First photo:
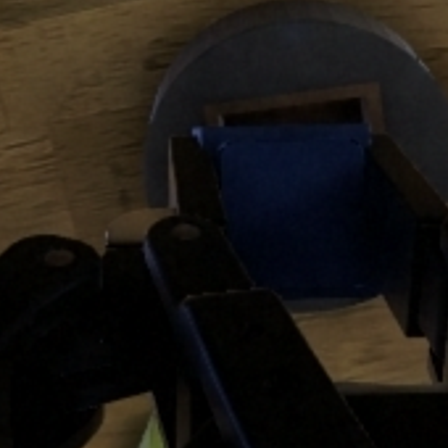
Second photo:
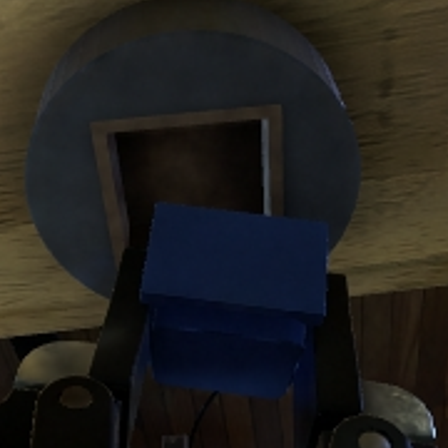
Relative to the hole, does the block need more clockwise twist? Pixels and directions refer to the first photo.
No.
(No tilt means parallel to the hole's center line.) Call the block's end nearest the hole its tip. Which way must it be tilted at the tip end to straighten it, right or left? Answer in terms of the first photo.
right
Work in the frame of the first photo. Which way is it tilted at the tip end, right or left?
left
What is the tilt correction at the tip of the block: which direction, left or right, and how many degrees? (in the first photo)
Right, 10°
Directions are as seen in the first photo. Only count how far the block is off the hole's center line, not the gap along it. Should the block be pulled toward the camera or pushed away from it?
pushed
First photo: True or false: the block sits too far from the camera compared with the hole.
False
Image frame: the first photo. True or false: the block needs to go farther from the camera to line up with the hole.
True
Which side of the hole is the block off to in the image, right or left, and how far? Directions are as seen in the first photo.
Left, 7 mm
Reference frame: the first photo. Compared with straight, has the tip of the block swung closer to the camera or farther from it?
farther
